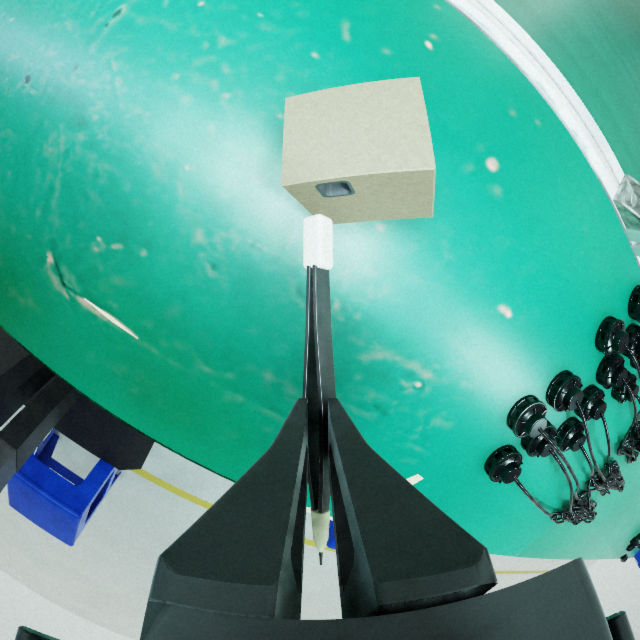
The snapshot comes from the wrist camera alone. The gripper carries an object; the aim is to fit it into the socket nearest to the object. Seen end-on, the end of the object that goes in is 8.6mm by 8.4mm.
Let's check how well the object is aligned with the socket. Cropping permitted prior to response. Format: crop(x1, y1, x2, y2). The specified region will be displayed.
crop(250, 140, 410, 300)
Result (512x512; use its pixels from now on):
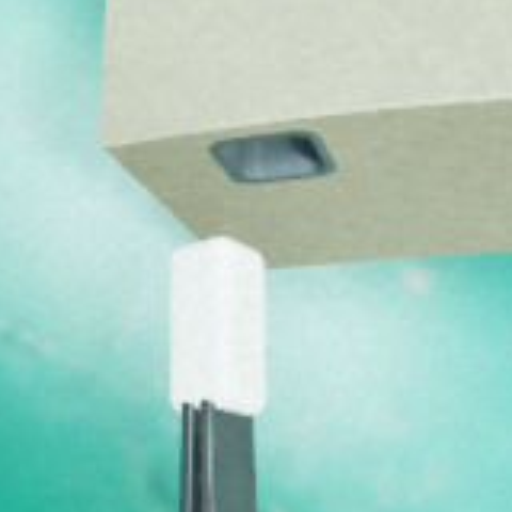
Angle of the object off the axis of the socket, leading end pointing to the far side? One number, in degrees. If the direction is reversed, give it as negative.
-0.7
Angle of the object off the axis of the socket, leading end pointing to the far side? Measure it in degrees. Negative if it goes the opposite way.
-0.7
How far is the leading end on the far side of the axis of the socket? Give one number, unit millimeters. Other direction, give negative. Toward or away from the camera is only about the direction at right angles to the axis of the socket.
-0.4
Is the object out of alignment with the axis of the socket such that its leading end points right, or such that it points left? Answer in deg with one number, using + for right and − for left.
-0.2
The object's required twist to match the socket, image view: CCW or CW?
CW
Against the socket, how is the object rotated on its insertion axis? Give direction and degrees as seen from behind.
Anticlockwise 18.2°
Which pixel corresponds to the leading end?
[216, 247]
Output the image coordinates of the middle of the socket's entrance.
[273, 158]
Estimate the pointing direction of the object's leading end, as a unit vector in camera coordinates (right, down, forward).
[-0.01, -1.00, 0.02]
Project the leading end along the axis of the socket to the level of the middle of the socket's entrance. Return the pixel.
[216, 157]
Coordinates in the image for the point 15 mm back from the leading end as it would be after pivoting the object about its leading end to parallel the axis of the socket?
[217, 377]
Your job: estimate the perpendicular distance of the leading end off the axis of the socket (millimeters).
6.5
